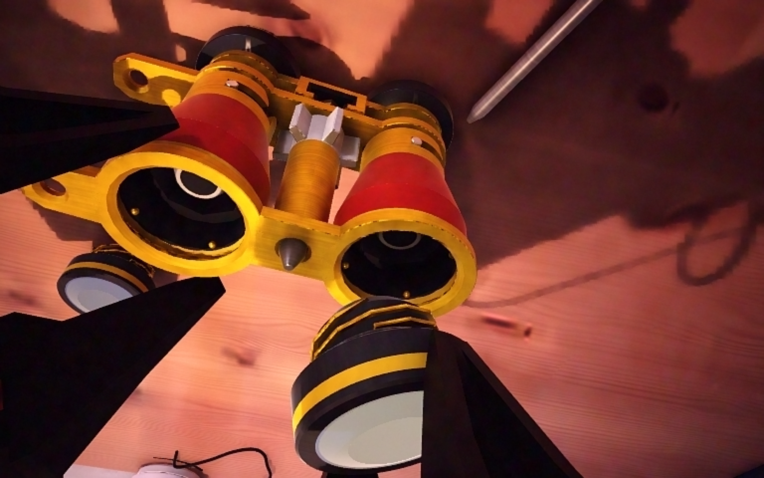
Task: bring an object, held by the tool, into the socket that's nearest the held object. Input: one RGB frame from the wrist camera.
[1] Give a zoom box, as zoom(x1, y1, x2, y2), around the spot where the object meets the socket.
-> zoom(140, 48, 570, 478)
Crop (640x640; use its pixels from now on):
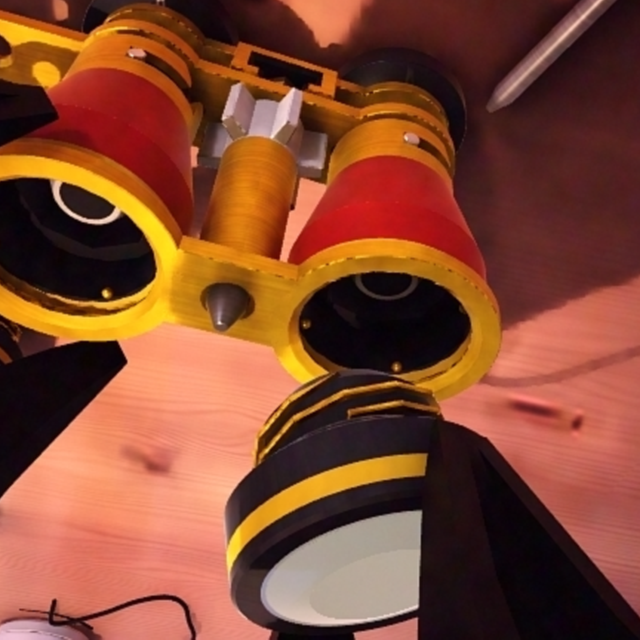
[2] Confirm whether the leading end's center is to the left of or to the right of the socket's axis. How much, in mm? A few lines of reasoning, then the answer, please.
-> Leading end at [342, 410], socket at [384, 340]
Gap along the axis ≈ 23.5 mm
Pushed straight in, it lands at [350, 326]
Its miss has a component of 34.7 px to the left
Scale that way ≈ 4.34 px/mm
Offset = 34.7 / 4.34 = 8.0 mm
=> left, 8.0 mm
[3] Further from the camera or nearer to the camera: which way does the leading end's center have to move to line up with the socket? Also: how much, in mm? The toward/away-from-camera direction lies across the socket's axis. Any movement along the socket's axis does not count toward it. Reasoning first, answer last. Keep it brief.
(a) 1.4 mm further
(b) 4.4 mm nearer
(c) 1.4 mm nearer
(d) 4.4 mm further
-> Leading end at [342, 410], socket at [384, 340]
Gap along the axis ≈ 23.5 mm
Pushed straight in, it lands at [350, 326]
Its miss has a component of 12.5 px nearer to the camera
Scale that way ≈ 2.87 px/mm
Offset = 12.5 / 2.87 = 4.4 mm
=> d
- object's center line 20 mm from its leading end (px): [363, 496]
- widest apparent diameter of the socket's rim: 189 px
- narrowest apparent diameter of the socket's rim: 124 px
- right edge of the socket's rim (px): [478, 347]
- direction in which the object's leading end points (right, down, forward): [-0.21, -0.69, 0.69]
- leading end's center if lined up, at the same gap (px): [380, 425]
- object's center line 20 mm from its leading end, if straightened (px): [335, 498]
